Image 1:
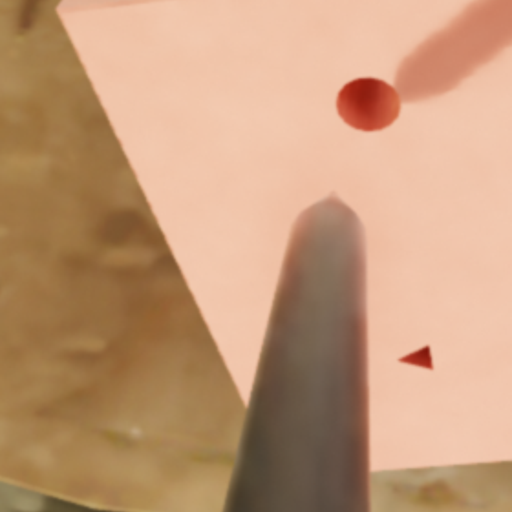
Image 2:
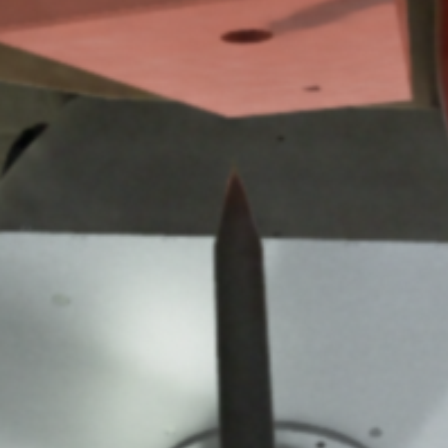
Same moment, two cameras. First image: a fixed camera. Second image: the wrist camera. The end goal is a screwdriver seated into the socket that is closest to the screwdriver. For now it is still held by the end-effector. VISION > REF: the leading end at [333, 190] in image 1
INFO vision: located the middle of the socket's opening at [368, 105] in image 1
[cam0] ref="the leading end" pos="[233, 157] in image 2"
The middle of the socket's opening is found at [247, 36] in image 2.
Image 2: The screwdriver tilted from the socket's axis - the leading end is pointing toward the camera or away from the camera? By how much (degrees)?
22 degrees away

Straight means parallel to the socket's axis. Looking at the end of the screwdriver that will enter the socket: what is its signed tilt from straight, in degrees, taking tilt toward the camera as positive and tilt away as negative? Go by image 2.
-22°

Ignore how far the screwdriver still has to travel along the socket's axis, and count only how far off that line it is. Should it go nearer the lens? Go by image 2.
No

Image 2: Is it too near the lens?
Yes

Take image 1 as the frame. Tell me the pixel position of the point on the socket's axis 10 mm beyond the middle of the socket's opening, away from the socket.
[364, 162]

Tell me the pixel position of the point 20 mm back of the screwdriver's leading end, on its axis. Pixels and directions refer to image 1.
[324, 283]

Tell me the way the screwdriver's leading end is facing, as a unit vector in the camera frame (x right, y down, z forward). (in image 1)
[-0.08, -0.35, 0.93]

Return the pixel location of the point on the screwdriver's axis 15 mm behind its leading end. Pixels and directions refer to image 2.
[239, 271]

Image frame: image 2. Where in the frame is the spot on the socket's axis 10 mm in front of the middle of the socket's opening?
[252, 113]

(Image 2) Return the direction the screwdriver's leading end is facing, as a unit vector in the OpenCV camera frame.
[-0.09, -0.92, 0.38]

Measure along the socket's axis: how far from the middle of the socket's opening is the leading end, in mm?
15.5 mm

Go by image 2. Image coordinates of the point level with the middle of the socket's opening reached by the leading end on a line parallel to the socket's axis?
[225, 36]

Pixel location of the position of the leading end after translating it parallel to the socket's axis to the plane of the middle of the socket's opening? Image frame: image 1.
[343, 96]

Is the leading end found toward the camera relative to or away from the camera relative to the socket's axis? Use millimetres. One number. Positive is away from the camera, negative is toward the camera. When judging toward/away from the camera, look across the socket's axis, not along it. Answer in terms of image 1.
-0.8

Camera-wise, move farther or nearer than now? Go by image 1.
Farther
